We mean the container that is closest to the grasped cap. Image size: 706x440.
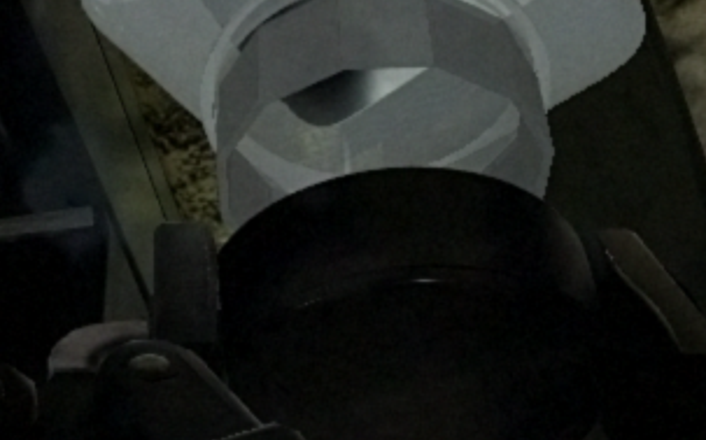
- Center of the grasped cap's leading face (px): (393, 297)
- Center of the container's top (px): (381, 186)
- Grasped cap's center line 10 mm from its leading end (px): (400, 354)
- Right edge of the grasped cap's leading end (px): (591, 276)
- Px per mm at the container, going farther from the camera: 4.6
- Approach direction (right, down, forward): [0.03, -0.76, 0.64]
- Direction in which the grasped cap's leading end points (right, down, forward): [0.00, -0.77, 0.64]
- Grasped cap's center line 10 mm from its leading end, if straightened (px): (398, 354)
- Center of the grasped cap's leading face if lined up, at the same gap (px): (388, 262)
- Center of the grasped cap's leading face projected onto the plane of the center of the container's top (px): (385, 221)

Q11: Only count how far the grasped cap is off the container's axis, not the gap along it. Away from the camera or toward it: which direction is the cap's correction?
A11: Toward the camera.

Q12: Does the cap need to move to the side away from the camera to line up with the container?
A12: No

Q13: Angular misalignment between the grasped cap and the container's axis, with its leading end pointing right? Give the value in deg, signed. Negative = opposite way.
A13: -1

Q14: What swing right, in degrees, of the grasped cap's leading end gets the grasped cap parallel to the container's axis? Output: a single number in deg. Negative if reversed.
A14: 1

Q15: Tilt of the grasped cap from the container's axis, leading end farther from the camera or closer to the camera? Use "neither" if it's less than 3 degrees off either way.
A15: neither
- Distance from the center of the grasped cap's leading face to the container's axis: 8 mm
